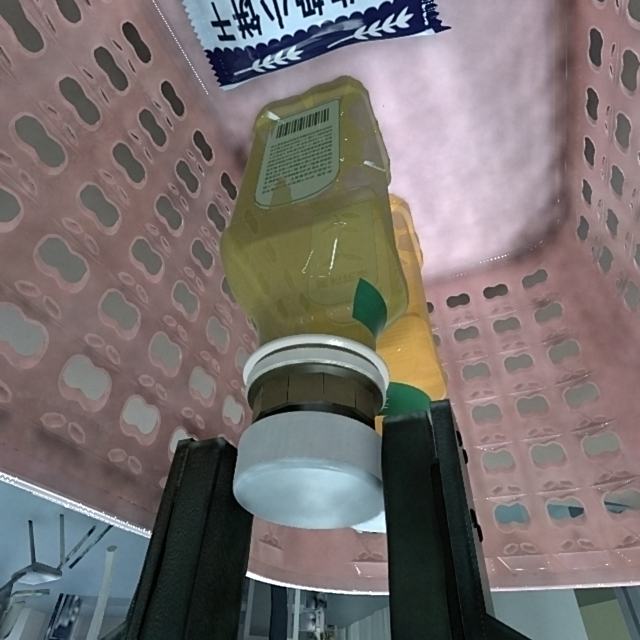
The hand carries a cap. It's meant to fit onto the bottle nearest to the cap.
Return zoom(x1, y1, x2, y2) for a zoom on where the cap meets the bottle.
zoom(190, 300, 450, 560)
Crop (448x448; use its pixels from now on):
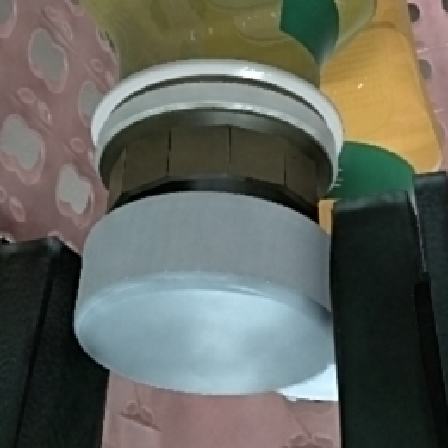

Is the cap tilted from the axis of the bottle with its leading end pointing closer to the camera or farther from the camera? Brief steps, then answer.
If it were straight, the cap would be seen about 66° from end-on
It's seen about 62° from end-on
Its back end leans 66 - 62 = 4° closer to the camera, so its leading end points farther from the camera
Answer: farther

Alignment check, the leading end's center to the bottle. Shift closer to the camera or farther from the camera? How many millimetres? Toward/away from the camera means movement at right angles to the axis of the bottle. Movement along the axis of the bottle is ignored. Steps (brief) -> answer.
Leading end at (212, 262), bottle at (213, 227)
Gap along the axis ≈ 4.9 mm
Pushed straight on, it lands at (214, 232)
Its miss has a component of 4.8 px farther from the camera
Scale that way ≈ 2.9 px/mm
Offset = 4.8 / 2.9 = 1.7 mm
Answer: 1.7 mm closer

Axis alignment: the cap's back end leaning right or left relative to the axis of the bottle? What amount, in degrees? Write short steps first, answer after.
Leading end at (212, 262)
10 mm back along its center line: (208, 327)
If it were straight, that would be at (210, 329)
The difference has a component of 2.0 px left
At about 7.01 px/mm, that's 2.0 / 7.01 = 0.3 mm
Its back end leans asin(0.3 / 10) = 2° that way, so its leading end points right
Answer: 2° left

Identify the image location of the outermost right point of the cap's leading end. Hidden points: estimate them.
(341, 270)

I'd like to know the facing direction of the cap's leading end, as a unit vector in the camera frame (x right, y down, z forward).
[0.05, -0.70, 0.71]
